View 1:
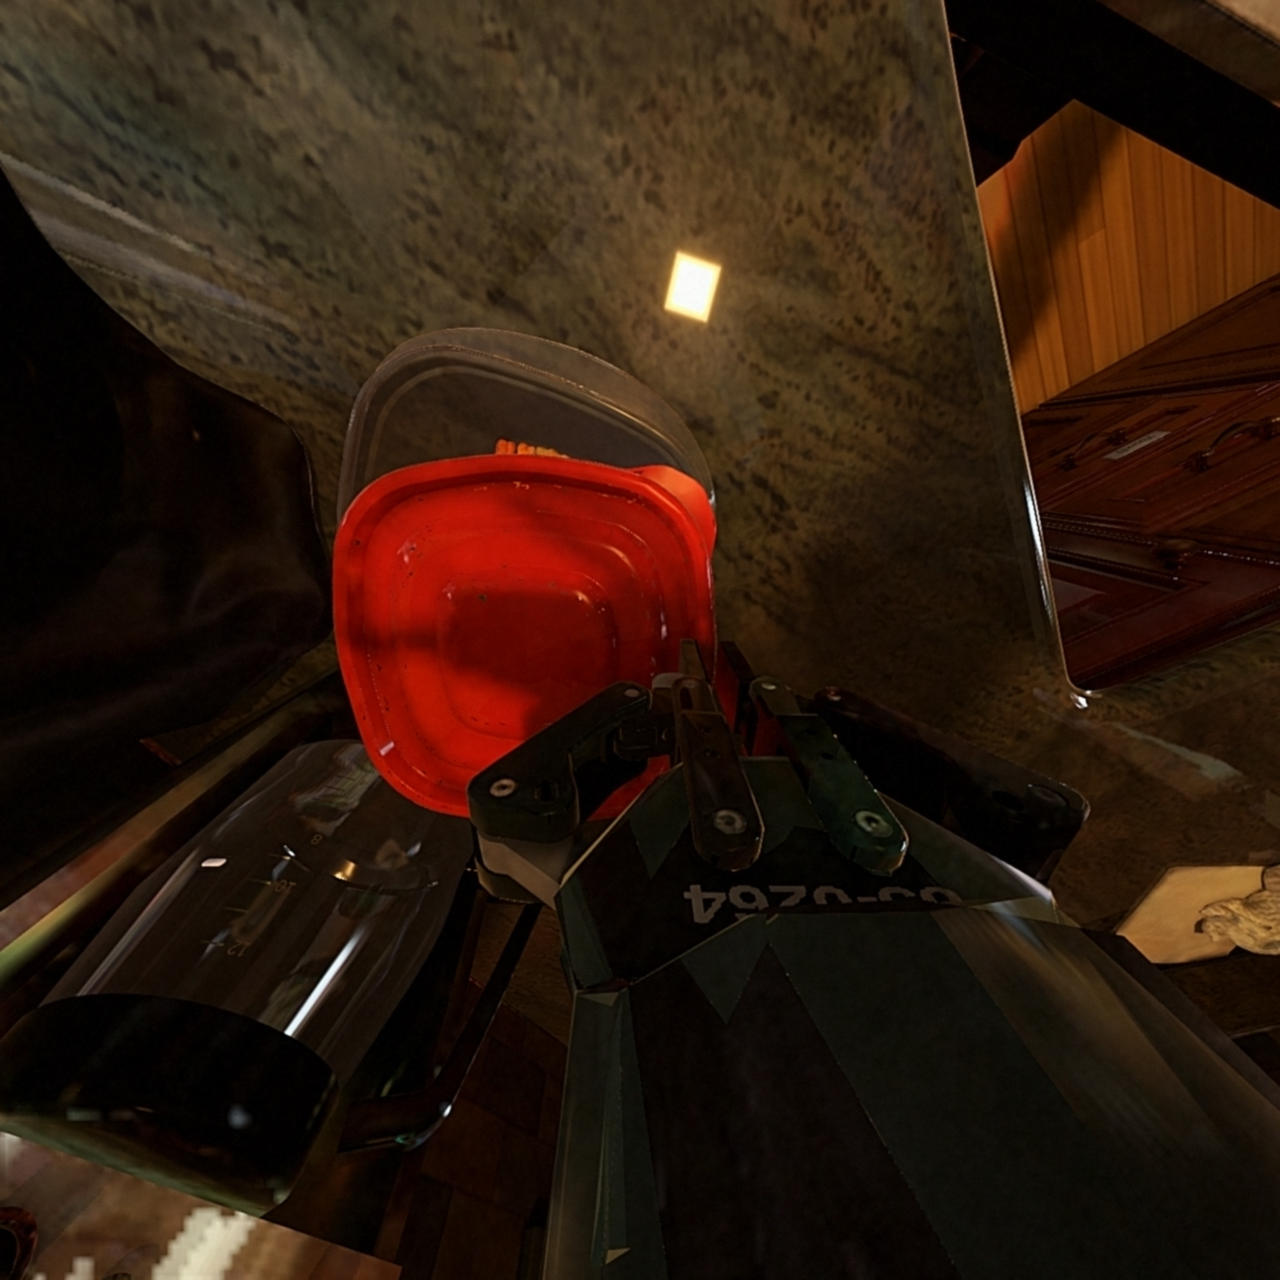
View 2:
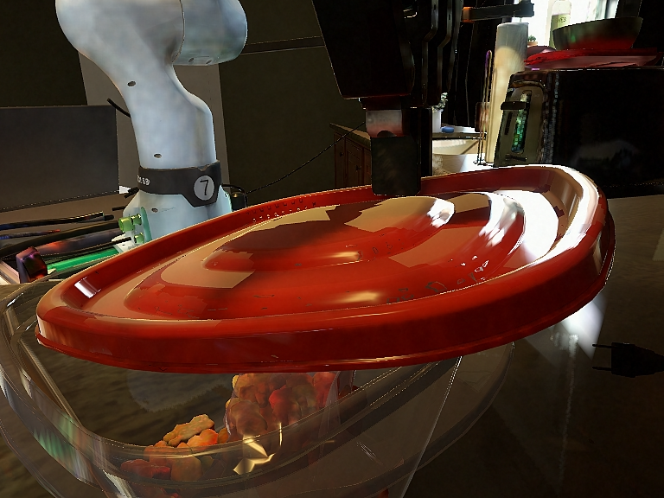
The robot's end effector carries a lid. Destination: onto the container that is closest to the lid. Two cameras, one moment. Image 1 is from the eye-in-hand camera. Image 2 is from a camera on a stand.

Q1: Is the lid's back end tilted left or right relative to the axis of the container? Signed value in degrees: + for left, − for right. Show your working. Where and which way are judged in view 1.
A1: Leading end at (539, 648)
10 mm back along its center line: (533, 655)
If it were straight, that would be at (533, 659)
The difference has a component of 0.2 px left
At about 2.45 px/mm, that's 0.2 / 2.45 = 0.1 mm
Its back end leans asin(0.1 / 10) = 1° that way, so its leading end points right
So: 1
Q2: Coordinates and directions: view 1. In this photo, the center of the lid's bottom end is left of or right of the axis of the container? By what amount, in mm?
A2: Right, 8.8 mm
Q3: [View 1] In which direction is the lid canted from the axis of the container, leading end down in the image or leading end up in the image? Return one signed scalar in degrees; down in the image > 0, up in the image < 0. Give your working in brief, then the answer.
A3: Leading end at (539, 648)
10 mm back along its center line: (533, 655)
If it were straight, that would be at (533, 659)
The difference has a component of 4.0 px up in the image
At about 2.21 px/mm, that's 4.0 / 2.21 = 1.8 mm
Its back end leans asin(1.8 / 10) = 10° that way, so its leading end points down in the image
So: 10
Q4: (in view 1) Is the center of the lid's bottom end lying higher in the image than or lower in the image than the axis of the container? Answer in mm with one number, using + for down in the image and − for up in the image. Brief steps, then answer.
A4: Leading end at (539, 648), container at (519, 571)
Gap along the axis ≈ 15.5 mm
Pushed straight on, it lands at (546, 634)
Its miss has a component of 63.2 px down in the image
Scale that way ≈ 2.11 px/mm
Offset = 63.2 / 2.11 = 30.0 mm
So: 30.0
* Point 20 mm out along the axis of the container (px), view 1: (506, 584)
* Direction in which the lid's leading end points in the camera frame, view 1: [0.00, -0.24, 0.97]
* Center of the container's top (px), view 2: (249, 282)
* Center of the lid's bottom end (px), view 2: (332, 243)
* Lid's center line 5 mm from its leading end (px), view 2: (330, 229)
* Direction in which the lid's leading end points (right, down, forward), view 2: [0.19, 0.95, 0.24]
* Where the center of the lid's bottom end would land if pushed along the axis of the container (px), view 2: (333, 285)
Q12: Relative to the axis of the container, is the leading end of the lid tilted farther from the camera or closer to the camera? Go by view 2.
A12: Closer
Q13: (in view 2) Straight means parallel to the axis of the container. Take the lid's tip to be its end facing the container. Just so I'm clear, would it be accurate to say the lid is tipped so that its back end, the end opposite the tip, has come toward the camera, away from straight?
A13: No
